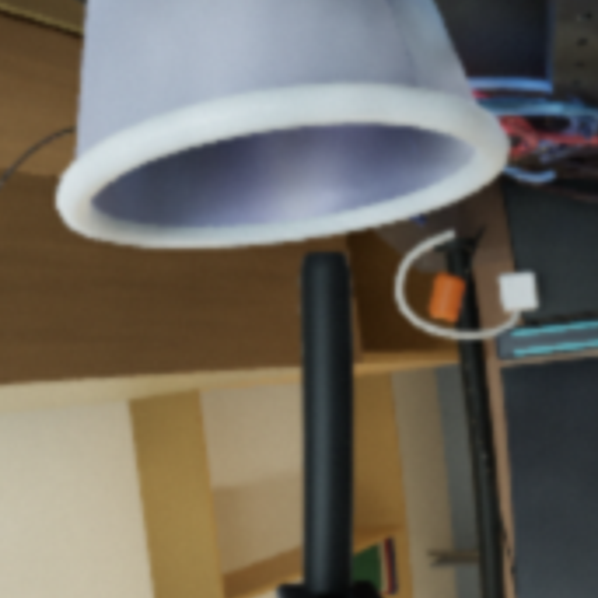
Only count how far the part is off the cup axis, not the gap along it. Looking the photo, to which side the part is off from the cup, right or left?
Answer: Right
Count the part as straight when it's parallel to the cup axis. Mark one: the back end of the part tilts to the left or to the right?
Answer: left
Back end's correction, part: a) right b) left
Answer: a
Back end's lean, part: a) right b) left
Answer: b
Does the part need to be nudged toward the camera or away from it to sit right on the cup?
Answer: Toward it
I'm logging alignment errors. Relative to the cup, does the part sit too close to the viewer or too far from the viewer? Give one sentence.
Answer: It sits too far from the viewer.
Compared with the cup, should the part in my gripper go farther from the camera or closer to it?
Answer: It should go closer to the camera.
